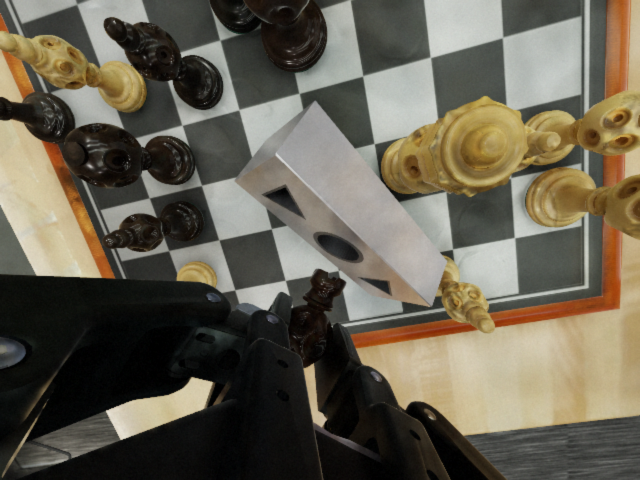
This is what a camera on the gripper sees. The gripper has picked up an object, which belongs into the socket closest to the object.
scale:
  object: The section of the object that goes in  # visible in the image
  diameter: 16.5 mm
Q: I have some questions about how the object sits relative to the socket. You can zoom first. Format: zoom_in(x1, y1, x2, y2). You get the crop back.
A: zoom_in(240, 200, 420, 380)
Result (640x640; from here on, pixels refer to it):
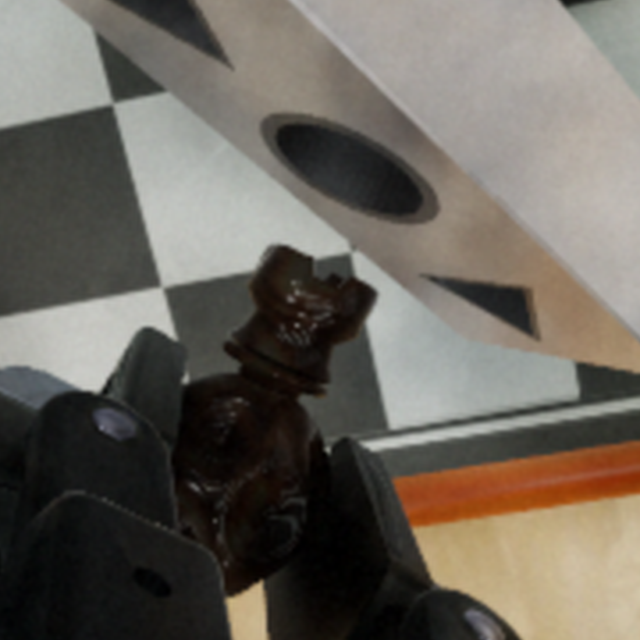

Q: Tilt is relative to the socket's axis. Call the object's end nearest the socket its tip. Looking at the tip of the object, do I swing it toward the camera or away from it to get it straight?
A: Away

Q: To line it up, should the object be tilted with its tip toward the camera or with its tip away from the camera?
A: Tilt it 11° with its tip away from the camera.

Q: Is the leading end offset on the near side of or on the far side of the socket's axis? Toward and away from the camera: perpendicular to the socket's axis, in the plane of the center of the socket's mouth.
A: Far side

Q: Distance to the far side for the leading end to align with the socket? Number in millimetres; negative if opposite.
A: -2

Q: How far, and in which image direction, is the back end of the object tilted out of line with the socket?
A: 3° to the right

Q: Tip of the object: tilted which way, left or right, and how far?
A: 3° to the left
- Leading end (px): (324, 265)
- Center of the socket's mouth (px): (347, 170)
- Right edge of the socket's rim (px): (420, 209)
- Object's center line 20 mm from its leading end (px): (260, 406)
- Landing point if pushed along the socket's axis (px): (365, 186)
